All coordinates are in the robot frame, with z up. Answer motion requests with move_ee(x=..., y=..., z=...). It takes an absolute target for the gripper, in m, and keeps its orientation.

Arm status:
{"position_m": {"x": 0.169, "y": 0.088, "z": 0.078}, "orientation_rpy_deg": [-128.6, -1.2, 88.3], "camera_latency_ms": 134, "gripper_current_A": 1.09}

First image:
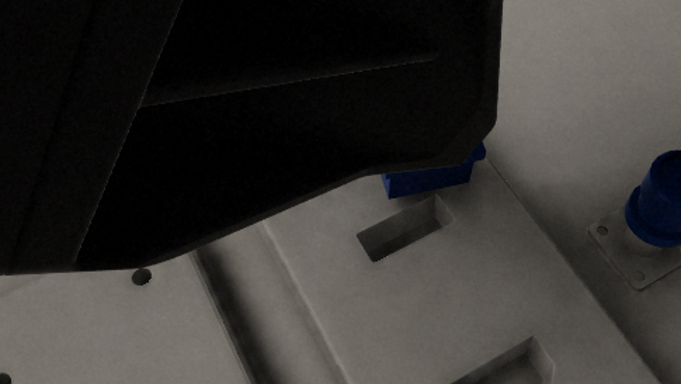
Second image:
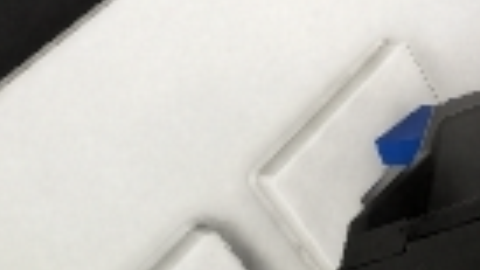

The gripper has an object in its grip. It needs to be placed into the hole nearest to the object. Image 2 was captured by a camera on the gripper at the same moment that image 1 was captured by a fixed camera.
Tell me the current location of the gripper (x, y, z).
{"x": 0.169, "y": 0.088, "z": 0.078}
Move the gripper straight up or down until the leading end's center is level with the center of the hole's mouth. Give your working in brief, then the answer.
Now at {"x": 0.169, "y": 0.088, "z": 0.078}
Move by {"x": 0.000, "y": 0.000, "z": -0.001}
x: 0.169 + 0.000 = 0.169
y: 0.088 + 0.000 = 0.088
z: 0.078 - 0.001 = 0.077
Answer: move_ee(x=0.169, y=0.088, z=0.077)
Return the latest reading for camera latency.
134 ms
